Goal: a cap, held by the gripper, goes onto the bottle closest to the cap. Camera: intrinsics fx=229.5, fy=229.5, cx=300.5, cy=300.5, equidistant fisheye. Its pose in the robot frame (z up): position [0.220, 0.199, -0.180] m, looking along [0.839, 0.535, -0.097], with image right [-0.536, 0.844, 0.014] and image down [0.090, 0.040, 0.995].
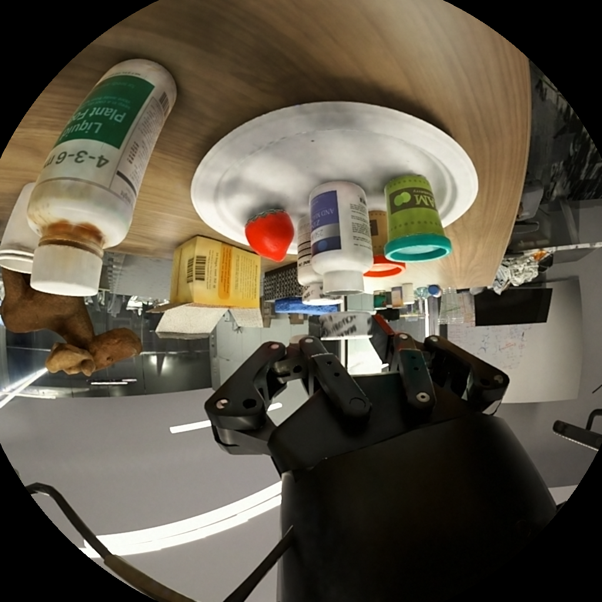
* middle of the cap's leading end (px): (345,314)
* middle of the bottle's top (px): (343,293)
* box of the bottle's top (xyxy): [323, 290, 364, 295]
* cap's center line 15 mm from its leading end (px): (346,334)
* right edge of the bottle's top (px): (365,292)
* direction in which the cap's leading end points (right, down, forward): [-0.02, -0.98, 0.18]
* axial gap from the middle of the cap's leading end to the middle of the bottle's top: 15 mm
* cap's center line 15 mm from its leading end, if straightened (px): (345,334)
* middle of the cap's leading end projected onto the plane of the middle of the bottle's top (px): (344,293)
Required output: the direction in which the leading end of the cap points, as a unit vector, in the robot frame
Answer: [0.07, 0.04, -1.00]
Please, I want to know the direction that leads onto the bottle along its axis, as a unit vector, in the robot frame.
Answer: [0.00, 0.00, -1.00]
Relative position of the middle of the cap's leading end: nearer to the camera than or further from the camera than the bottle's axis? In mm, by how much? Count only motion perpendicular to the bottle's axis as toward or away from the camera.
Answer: Unclear from this view: probably between 8 mm nearer and 16 mm further. I'd look again from closer, or from another side.
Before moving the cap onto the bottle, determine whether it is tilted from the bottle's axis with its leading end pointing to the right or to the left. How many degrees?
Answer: left, 1°
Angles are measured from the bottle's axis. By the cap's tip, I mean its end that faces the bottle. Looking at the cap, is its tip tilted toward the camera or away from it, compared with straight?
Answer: away
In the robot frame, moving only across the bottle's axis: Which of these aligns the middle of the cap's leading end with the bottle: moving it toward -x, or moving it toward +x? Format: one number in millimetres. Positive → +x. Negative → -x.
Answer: -1
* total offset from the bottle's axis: 2 mm
